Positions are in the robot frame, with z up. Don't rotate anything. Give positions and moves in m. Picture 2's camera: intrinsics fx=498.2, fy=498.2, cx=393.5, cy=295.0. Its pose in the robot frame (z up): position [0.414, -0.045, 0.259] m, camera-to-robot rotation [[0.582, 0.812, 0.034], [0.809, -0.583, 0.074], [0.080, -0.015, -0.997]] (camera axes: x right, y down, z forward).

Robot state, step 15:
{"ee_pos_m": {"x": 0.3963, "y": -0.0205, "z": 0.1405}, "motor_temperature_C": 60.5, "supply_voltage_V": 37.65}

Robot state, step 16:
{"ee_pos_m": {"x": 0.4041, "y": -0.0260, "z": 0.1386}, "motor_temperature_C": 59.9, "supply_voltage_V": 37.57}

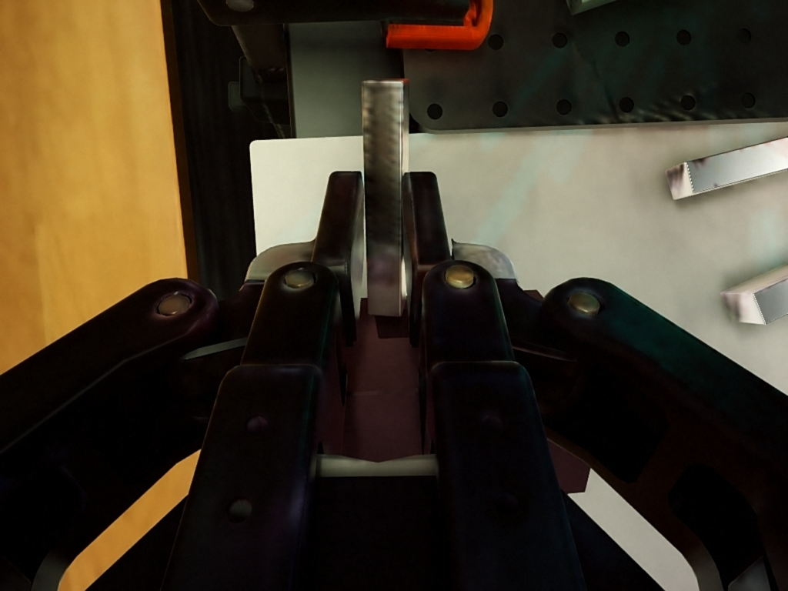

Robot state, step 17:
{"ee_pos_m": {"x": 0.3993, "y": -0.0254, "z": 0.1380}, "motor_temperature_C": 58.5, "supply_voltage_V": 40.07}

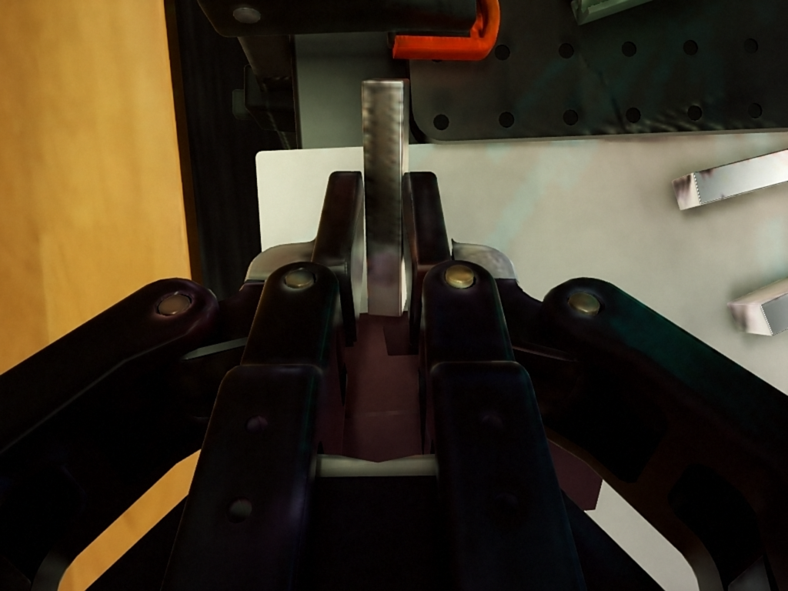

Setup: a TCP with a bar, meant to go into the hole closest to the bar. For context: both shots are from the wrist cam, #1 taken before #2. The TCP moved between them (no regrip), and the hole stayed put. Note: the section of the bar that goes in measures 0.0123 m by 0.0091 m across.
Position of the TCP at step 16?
{"x": 0.4041, "y": -0.0260, "z": 0.1386}
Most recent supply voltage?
40.07 V
